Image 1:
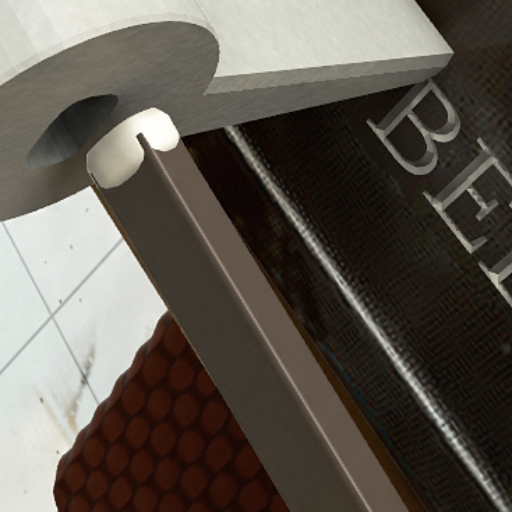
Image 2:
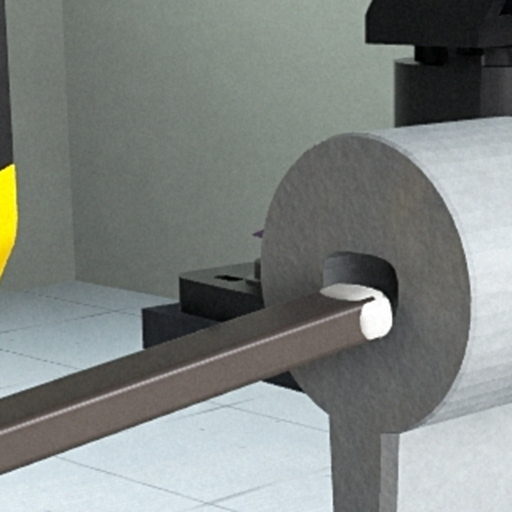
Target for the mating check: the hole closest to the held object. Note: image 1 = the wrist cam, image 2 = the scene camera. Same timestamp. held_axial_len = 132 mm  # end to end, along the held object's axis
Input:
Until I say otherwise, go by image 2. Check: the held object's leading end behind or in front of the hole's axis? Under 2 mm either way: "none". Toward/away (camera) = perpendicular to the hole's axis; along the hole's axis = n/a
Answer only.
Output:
In front
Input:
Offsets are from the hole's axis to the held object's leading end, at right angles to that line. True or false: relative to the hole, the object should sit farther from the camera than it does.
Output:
True
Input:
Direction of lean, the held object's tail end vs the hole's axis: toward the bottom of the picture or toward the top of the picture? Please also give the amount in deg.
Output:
7 degrees down
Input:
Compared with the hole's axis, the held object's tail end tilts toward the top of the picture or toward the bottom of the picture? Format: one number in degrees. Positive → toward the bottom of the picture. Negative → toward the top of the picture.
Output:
7
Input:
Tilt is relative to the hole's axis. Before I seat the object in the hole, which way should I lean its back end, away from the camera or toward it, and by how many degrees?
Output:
Toward the camera, by 9 degrees.
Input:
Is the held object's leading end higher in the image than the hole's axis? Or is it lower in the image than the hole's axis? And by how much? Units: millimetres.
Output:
2 mm lower
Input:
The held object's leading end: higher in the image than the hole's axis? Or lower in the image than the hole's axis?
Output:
Lower
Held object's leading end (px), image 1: (118, 129)
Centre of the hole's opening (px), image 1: (70, 132)
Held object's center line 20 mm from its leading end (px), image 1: (237, 326)
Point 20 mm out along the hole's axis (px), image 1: (177, 322)
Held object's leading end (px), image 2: (369, 306)
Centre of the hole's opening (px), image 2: (360, 286)
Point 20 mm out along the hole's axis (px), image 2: (216, 313)
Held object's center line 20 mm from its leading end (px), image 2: (210, 362)
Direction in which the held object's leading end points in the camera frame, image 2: [0.77, -0.31, 0.55]
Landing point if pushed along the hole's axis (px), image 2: (389, 302)
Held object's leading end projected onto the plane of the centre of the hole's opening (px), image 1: (102, 102)
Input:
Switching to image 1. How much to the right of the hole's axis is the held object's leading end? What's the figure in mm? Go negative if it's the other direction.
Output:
4
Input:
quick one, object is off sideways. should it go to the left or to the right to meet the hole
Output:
to the left
